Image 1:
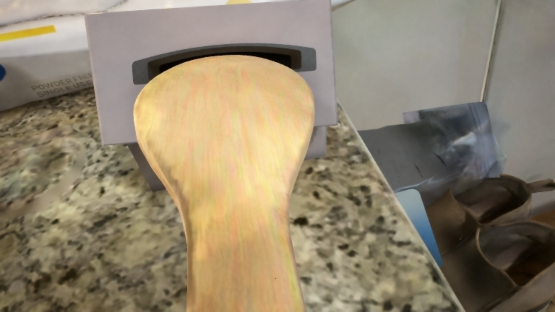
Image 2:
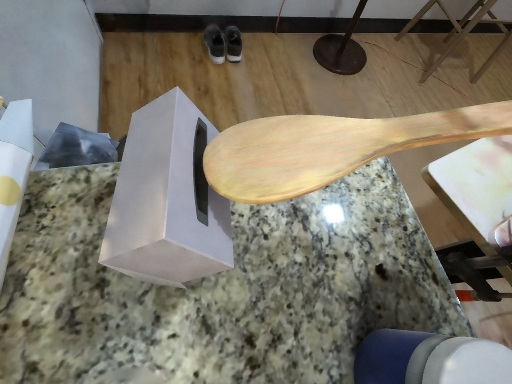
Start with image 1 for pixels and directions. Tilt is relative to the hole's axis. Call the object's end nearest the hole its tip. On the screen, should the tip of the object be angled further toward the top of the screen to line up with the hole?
No

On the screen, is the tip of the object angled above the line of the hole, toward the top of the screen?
Yes

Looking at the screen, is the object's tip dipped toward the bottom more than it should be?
No

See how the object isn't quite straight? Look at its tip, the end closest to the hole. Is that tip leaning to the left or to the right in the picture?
Left

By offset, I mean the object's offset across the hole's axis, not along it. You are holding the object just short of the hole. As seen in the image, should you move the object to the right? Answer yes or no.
Yes

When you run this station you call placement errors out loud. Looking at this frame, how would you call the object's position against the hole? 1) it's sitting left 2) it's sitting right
1
